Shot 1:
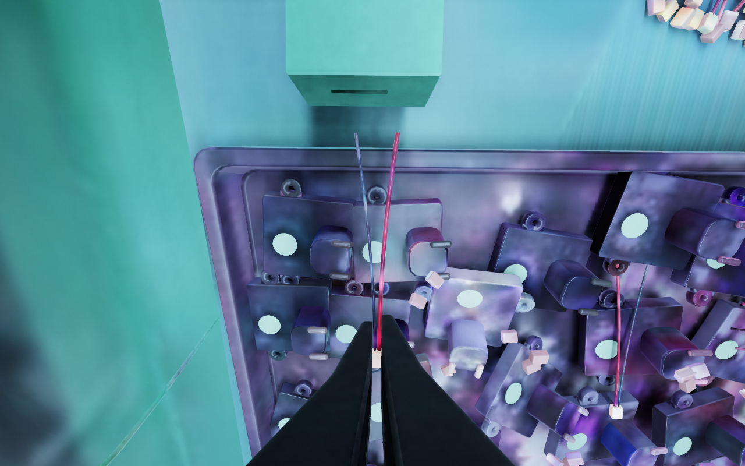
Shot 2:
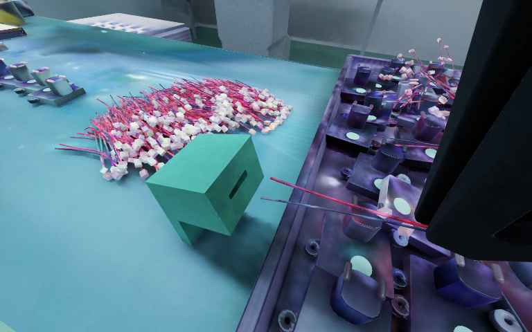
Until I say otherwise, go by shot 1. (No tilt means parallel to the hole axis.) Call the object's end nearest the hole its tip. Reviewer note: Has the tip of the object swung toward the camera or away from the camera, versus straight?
The tip has swung 9.9° toward the camera.
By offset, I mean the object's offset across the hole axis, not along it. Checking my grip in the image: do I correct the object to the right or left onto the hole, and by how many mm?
Left, 5 mm
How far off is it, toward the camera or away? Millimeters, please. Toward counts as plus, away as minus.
-5 mm
